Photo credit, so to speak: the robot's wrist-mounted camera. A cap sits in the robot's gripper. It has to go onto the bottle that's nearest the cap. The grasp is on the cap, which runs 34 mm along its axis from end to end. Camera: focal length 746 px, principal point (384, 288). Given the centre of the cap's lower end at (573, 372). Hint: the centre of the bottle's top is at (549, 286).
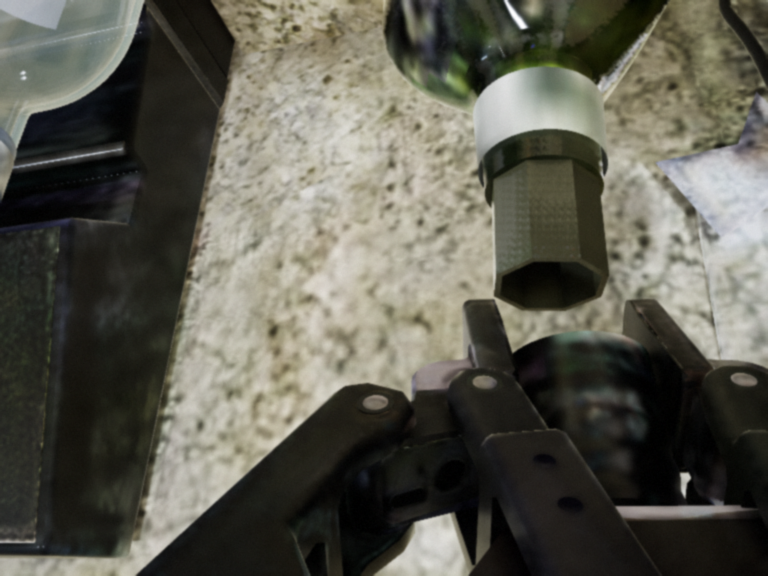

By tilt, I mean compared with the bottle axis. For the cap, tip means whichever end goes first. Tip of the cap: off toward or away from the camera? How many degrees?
Away, 8°
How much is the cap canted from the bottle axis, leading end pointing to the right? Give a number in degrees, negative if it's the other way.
-5
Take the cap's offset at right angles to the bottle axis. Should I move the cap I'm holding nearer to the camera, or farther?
I should move it nearer.
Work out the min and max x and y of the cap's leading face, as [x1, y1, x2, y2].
[498, 330, 650, 407]
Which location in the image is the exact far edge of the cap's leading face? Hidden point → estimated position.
(576, 407)
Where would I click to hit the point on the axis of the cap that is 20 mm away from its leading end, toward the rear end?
(589, 462)
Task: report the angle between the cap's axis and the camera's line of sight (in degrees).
60°
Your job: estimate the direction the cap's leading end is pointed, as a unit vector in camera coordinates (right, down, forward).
[0.00, -0.79, 0.61]
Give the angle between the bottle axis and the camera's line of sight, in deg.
61°
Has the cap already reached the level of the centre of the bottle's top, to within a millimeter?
No
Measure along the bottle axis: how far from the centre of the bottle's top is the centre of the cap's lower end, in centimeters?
2.0 cm
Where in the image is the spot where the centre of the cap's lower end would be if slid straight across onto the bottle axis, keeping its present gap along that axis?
(555, 370)
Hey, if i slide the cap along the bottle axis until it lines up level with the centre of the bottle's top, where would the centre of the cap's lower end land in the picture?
(567, 288)
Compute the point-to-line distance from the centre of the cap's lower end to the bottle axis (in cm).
0.4 cm
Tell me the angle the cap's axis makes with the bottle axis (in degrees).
9°
